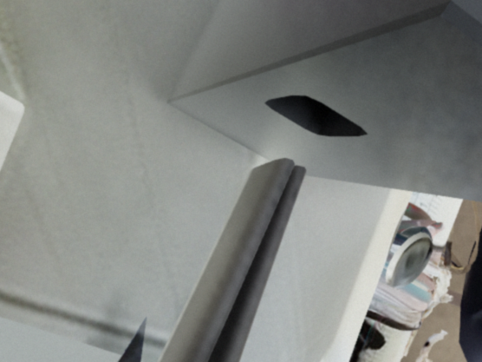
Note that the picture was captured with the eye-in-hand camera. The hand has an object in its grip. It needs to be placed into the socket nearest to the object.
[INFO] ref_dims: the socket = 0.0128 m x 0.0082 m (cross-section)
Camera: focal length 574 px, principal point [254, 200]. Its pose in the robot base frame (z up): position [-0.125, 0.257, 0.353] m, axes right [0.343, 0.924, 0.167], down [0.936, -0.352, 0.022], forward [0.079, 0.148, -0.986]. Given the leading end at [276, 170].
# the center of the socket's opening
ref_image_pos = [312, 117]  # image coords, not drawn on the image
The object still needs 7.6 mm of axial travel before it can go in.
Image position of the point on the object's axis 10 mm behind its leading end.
[232, 276]

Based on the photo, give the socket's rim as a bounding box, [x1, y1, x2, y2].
[258, 92, 375, 136]

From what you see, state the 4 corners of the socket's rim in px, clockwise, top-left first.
[258, 101], [305, 92], [375, 136], [317, 136]

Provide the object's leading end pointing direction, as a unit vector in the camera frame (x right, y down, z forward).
[0.37, -0.88, 0.28]

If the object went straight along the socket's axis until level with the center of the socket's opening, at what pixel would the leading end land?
[314, 94]

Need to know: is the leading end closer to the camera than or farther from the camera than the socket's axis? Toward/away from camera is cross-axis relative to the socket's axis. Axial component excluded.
Closer

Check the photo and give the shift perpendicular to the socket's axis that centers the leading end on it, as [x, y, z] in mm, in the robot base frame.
[1.7, 1.5, -8.0]

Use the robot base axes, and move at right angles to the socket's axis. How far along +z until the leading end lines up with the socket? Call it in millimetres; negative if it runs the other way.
-8

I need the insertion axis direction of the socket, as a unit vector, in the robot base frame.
[-0.68, 0.73, 0.00]

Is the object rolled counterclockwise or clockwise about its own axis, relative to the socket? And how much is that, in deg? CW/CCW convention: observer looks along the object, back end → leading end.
0°

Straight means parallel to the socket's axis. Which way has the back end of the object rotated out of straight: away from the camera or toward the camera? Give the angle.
Toward the camera, 13°

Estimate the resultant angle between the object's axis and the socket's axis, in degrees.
13
